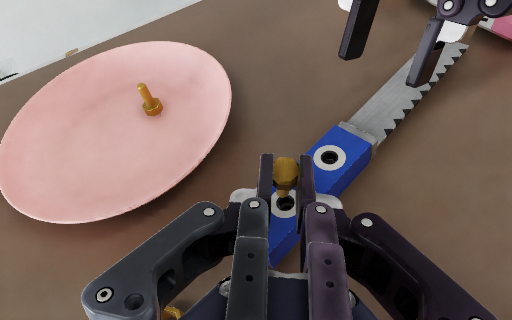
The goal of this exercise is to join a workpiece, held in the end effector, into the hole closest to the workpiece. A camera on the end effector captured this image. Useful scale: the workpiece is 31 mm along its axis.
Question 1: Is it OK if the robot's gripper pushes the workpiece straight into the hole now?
Not yet. Tilt the workpiece's top 8 degrees left and 10 degrees away from the camera, pivoting on its bottom. Then slide it straight in.
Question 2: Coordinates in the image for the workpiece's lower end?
[282, 192]
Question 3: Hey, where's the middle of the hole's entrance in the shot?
[285, 202]
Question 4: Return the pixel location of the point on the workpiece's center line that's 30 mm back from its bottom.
[285, 170]
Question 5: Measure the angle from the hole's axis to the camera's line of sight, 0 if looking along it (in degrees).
30 degrees
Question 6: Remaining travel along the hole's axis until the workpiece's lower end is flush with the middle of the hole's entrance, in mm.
12.4 mm
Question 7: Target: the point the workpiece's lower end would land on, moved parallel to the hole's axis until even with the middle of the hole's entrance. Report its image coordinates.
[284, 202]
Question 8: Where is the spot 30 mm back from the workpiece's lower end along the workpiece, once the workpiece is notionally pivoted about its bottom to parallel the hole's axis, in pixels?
[275, 163]
